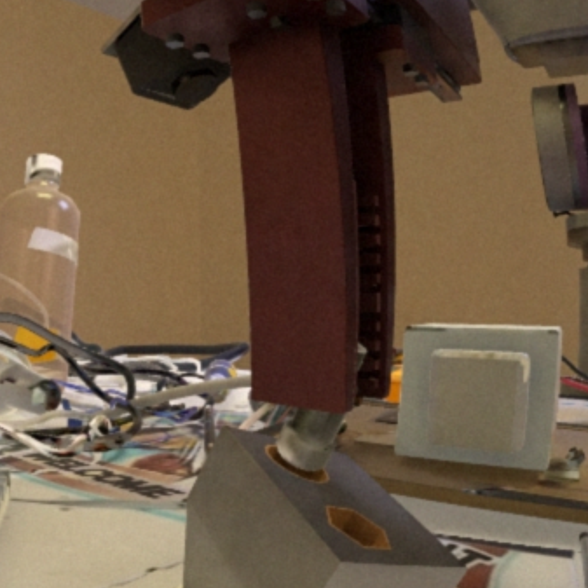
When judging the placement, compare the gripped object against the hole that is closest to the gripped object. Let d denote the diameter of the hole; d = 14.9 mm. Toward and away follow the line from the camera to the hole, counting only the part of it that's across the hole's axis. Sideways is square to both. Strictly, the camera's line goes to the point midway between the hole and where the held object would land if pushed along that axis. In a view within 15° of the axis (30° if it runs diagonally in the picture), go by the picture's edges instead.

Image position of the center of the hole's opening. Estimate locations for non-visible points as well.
[297, 463]
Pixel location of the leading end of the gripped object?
[300, 456]
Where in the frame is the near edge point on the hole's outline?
[292, 472]
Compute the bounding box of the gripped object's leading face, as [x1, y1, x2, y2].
[274, 439, 325, 473]
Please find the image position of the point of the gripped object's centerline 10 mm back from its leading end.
[318, 418]
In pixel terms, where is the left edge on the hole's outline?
[268, 447]
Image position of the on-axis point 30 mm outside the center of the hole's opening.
[356, 340]
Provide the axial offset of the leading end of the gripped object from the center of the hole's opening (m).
0.0019 m
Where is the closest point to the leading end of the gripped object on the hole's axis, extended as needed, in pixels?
[301, 456]
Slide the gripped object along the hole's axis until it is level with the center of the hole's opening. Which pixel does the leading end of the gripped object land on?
[296, 463]
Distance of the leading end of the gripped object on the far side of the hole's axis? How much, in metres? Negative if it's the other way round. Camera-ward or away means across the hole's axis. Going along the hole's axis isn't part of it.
-0.0005
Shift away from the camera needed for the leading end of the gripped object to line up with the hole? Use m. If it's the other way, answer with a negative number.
0.0005
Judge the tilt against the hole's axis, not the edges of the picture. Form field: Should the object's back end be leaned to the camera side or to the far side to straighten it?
The back end should be leaned 11° to the far side.
